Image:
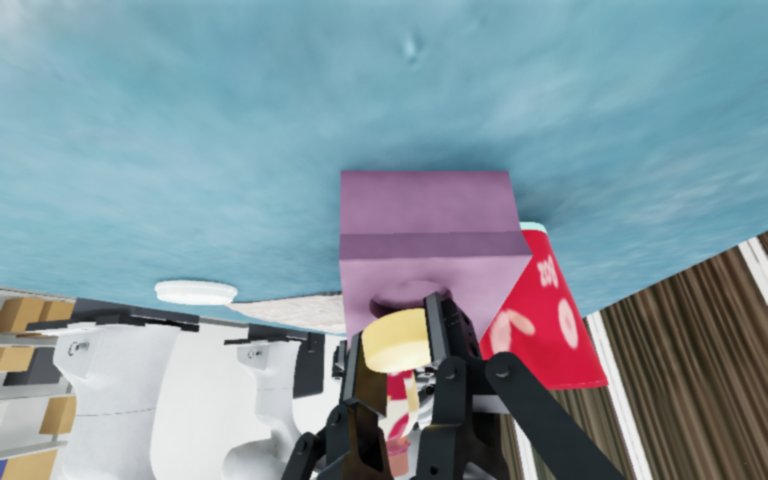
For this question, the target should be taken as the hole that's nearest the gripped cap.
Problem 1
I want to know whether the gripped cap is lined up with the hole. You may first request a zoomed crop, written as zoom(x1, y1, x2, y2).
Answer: zoom(290, 210, 470, 390)
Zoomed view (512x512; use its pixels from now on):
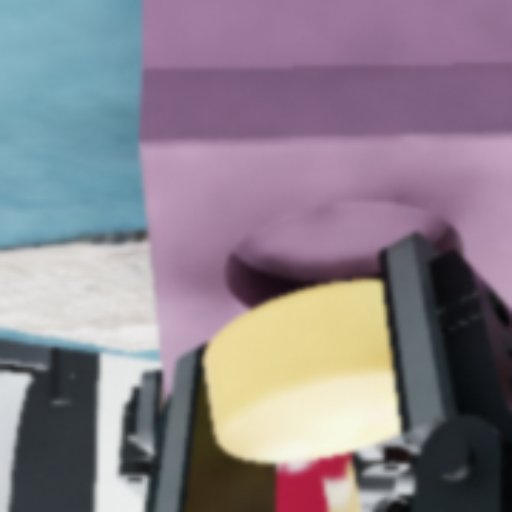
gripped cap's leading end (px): (313,328)
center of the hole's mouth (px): (344,268)
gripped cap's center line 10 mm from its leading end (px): (327,384)
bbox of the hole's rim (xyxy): [224, 202, 463, 325]
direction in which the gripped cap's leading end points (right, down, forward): [-0.20, -0.76, 0.62]
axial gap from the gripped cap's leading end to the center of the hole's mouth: 12.4 mm
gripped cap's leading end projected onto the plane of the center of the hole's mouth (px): (306,266)
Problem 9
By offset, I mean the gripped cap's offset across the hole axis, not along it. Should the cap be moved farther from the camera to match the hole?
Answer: Yes
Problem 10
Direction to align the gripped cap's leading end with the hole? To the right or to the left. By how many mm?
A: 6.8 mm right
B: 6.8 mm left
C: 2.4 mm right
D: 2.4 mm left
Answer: A
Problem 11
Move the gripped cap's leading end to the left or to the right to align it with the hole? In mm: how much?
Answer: 6.8 mm right
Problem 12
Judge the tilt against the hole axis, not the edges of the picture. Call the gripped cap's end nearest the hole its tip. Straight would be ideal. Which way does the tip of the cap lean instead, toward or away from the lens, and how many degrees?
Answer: Toward the lens, 4°
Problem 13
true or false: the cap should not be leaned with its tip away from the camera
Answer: false
